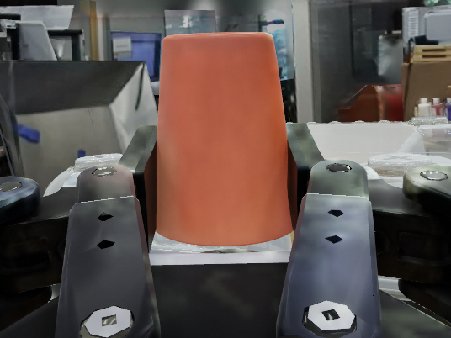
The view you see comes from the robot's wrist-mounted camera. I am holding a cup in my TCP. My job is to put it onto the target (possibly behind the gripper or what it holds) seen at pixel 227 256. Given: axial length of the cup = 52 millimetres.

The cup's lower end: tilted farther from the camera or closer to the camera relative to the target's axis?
Farther
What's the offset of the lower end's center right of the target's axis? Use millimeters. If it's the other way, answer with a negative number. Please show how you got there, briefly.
Lower end at (225, 222), target at (227, 256)
Gap along the axis ≈ 10.2 mm
Pushed straight on, it lands at (226, 259)
Its miss has a component of 0.5 px left
Scale that way ≈ 3.56 px/mm
Offset = 0.5 / 3.56 = 0.1 mm
So: -0.1
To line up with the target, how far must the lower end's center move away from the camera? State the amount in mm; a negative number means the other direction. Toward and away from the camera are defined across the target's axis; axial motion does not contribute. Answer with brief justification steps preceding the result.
Lower end at (225, 222), target at (227, 256)
Gap along the axis ≈ 10.2 mm
Pushed straight on, it lands at (226, 259)
Its miss has a component of 2.8 px closer to the camera
Scale that way ≈ 1.17 px/mm
Offset = 2.8 / 1.17 = 2.4 mm
So: 2.4
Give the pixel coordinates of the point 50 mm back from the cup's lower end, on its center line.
(217, 42)
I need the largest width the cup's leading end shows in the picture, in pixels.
147 px
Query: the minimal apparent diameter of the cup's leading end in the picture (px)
47 px
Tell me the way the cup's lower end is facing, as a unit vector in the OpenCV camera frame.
[0.04, 1.00, 0.07]
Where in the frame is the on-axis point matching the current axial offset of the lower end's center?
(225, 220)
